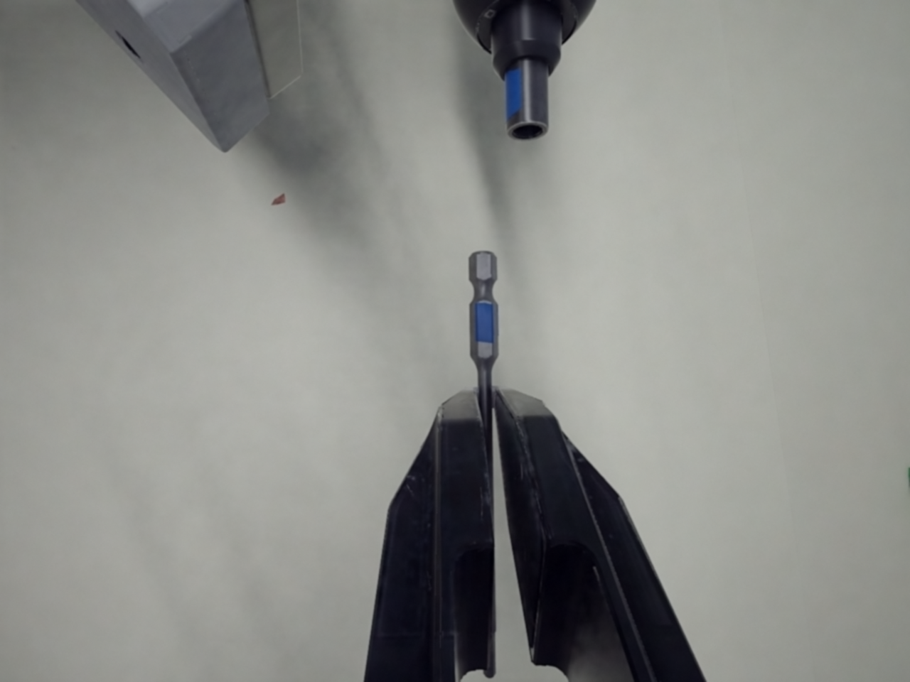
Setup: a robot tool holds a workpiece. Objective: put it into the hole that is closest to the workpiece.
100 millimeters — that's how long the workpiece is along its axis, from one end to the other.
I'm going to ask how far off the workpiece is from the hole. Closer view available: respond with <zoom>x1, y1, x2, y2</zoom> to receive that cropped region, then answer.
<zoom>360, 70, 660, 370</zoom>
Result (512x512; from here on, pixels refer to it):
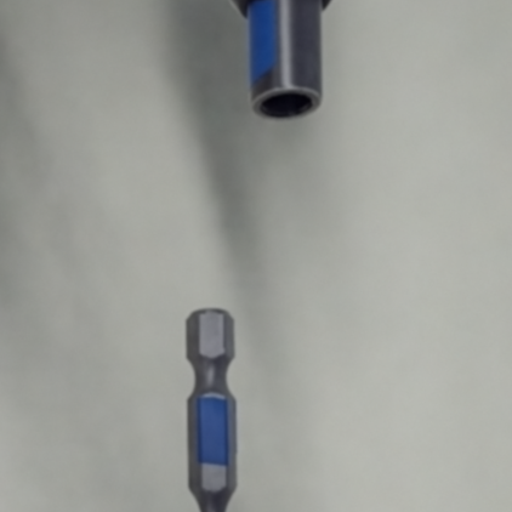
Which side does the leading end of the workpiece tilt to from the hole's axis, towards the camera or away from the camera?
away
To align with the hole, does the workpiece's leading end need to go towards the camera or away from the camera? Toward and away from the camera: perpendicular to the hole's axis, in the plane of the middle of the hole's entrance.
towards
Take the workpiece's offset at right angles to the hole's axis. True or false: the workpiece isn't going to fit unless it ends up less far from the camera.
True
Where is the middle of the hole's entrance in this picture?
[286, 105]
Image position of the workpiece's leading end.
[209, 312]
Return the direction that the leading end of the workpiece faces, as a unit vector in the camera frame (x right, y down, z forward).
[-0.01, -1.00, 0.06]
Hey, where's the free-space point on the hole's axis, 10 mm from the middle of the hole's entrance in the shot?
[287, 176]
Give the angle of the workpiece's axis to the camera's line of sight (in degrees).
76°
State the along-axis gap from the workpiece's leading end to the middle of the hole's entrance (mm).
29 mm
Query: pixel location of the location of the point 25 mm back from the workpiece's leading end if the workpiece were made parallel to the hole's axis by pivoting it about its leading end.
[212, 484]
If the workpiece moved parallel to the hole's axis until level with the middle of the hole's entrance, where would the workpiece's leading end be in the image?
[206, 114]
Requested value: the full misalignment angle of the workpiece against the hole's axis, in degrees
4°
